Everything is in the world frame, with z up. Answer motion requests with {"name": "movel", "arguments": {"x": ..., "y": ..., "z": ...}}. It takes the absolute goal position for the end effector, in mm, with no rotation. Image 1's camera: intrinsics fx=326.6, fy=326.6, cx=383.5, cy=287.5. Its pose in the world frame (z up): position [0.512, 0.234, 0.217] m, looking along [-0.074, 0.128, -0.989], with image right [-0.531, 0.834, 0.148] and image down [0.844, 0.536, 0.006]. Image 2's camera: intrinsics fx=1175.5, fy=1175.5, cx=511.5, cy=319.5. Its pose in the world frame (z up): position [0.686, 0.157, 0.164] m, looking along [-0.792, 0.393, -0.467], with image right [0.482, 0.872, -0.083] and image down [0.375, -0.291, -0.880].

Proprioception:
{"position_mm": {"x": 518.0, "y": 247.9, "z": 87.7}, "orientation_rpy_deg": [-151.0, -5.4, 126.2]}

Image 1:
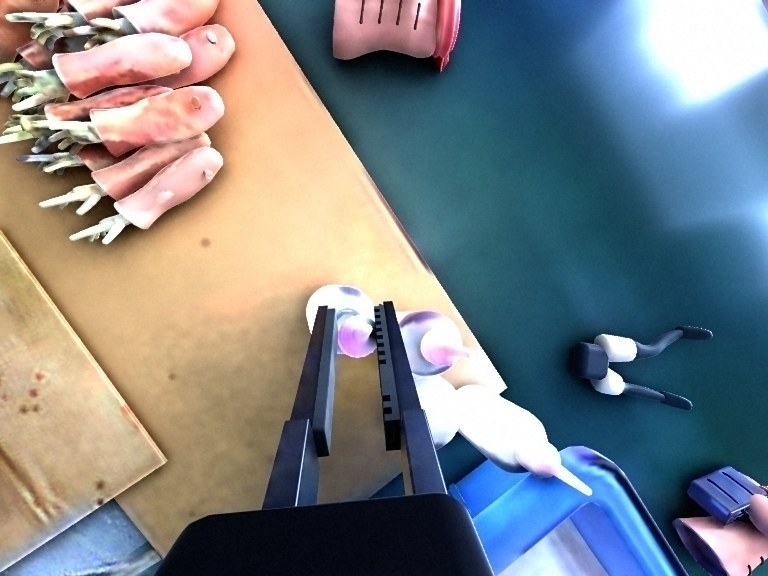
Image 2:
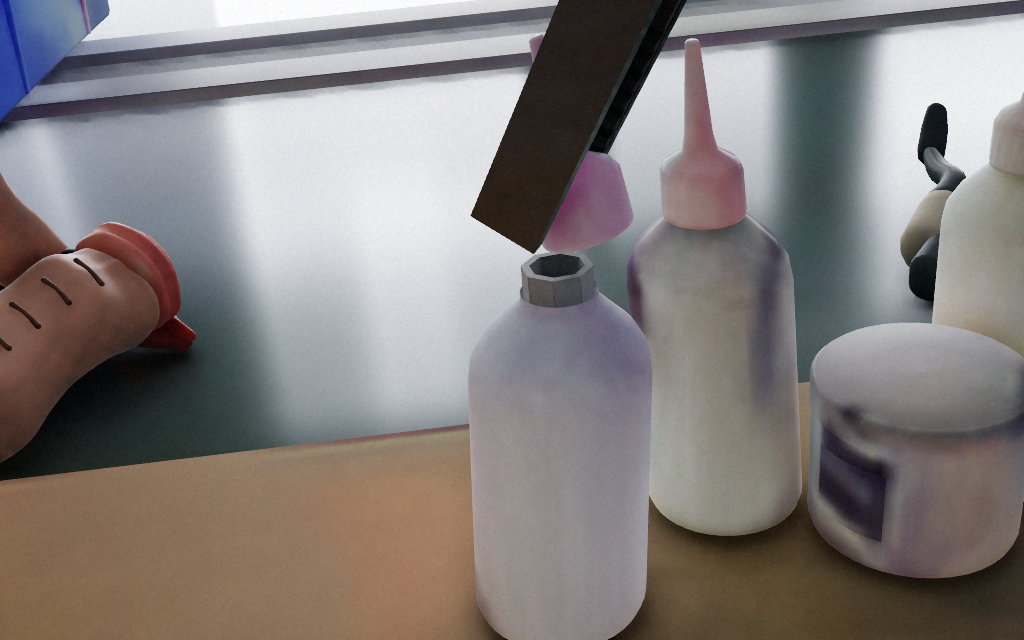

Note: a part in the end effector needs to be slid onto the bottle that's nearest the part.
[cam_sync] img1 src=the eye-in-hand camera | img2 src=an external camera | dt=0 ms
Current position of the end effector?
{"x": 518.0, "y": 247.9, "z": 87.7}
